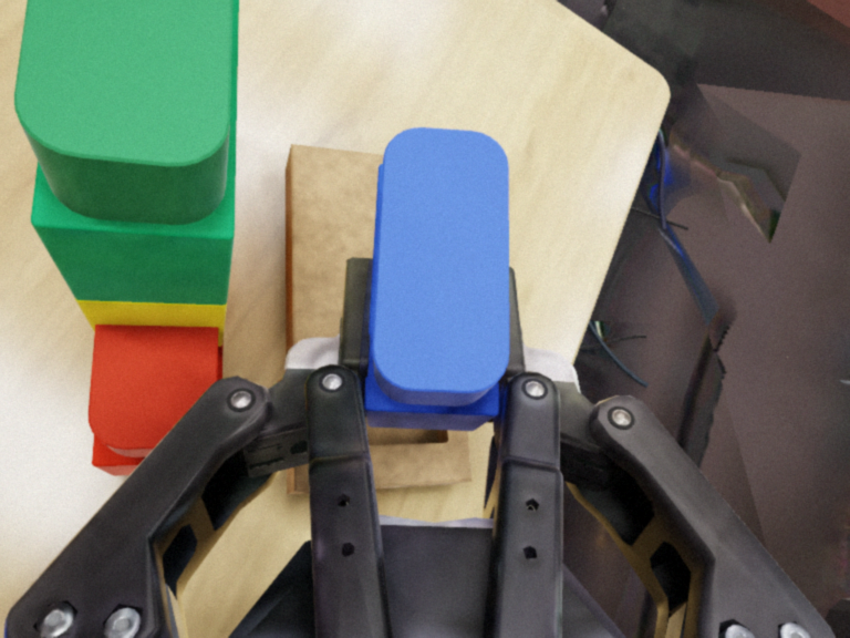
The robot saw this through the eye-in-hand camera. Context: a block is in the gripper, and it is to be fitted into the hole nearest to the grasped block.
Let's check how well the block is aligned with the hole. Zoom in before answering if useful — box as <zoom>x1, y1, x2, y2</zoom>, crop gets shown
<zoom>240, 180, 630, 570</zoom>
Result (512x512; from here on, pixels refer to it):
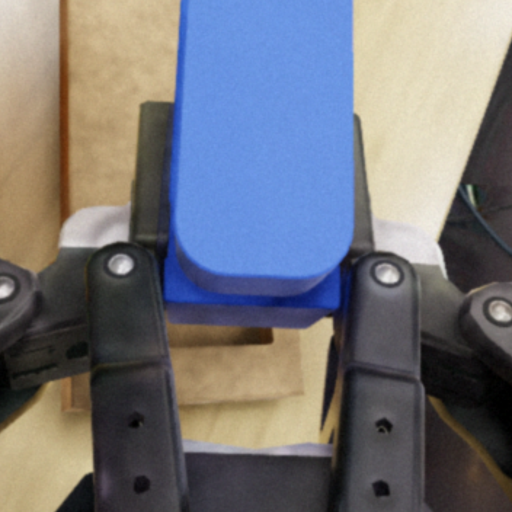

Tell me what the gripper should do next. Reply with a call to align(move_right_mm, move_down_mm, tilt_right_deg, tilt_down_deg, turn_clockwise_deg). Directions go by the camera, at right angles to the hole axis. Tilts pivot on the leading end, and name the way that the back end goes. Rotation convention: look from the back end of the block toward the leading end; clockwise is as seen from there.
align(-0.5, 0.3, 15, -2, -6)
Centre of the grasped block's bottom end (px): (243, 187)
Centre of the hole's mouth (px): (205, 221)
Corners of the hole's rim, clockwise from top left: (138, 102), (255, 109), (273, 344), (147, 349)
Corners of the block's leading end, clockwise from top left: (182, 57), (312, 64), (309, 329), (166, 323)
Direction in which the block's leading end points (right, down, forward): [-0.07, 0.27, 0.96]
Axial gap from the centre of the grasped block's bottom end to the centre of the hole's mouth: 0.0298 m
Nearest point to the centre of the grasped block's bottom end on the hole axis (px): (241, 188)
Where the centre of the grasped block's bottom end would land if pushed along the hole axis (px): (206, 220)
